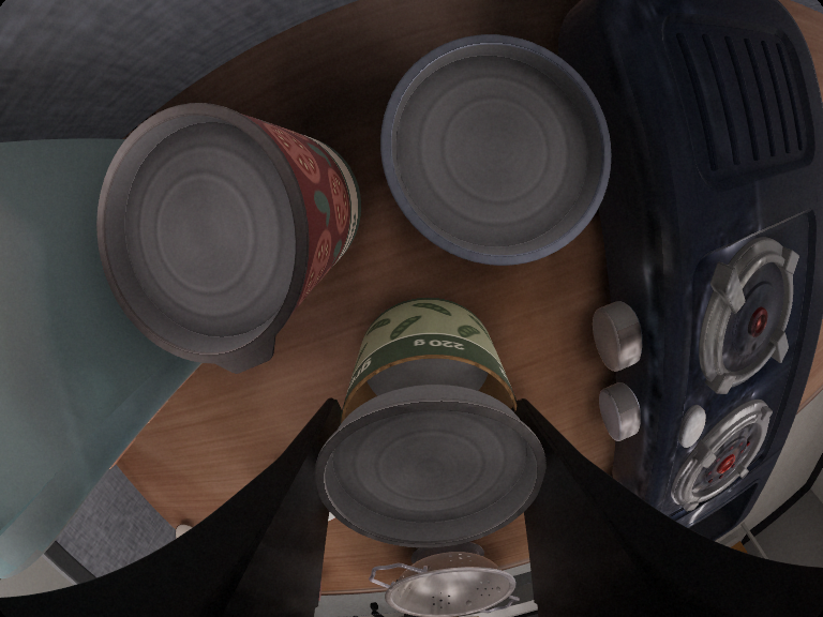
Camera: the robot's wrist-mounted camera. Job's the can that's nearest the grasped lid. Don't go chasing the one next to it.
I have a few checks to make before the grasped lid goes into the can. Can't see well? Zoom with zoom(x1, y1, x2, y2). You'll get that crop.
zoom(240, 230, 600, 590)
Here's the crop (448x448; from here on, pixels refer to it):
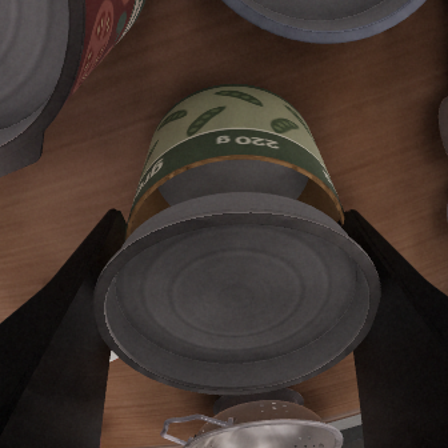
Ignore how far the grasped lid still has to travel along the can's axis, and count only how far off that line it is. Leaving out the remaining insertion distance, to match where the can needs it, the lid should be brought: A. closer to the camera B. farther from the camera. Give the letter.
B
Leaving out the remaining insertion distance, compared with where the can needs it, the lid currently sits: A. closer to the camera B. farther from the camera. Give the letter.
A
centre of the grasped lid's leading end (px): [236, 291]
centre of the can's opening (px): [237, 252]
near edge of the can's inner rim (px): [231, 159]
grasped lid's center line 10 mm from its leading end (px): [238, 323]
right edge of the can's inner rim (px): [344, 241]
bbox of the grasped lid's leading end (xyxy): [113, 190, 358, 359]
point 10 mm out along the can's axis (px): [239, 277]
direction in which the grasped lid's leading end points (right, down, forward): [0.00, -0.37, 0.93]
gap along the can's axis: 19.8 mm
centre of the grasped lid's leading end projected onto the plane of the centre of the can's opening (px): [233, 239]
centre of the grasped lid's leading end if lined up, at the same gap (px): [241, 304]
